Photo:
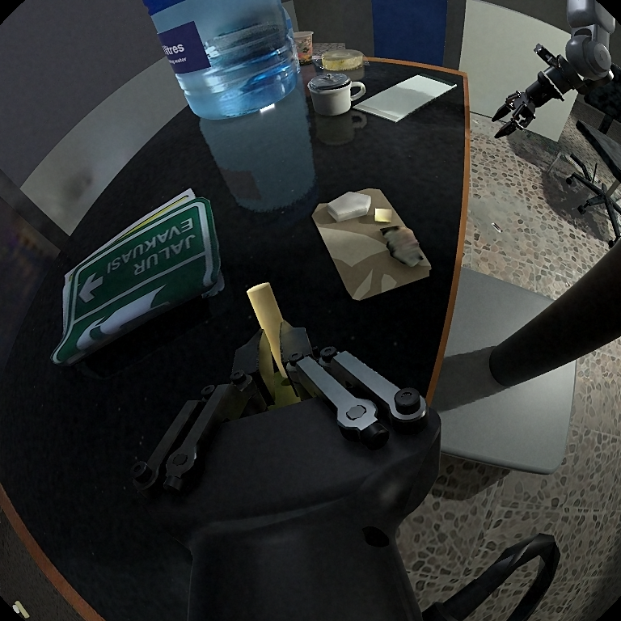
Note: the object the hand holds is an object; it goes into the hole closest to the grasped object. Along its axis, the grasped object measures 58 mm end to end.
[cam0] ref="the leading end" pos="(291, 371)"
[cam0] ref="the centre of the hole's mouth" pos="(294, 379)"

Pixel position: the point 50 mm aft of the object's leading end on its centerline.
(262, 300)
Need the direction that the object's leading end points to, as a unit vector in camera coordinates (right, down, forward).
[0.31, 0.89, 0.33]
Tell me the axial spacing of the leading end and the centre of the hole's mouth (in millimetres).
6.8 mm
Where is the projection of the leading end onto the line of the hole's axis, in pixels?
(290, 370)
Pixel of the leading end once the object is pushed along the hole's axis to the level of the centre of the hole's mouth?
(295, 380)
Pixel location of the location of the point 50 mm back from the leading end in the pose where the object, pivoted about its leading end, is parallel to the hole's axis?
(264, 297)
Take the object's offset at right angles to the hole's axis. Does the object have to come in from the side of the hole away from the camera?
No
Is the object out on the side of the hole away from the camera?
No
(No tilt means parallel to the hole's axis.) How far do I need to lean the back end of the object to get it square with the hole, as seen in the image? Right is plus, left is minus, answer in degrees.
2°
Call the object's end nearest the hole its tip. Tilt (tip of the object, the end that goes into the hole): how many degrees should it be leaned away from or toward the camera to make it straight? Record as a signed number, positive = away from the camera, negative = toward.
-13°
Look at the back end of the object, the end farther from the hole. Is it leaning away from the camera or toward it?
Toward it
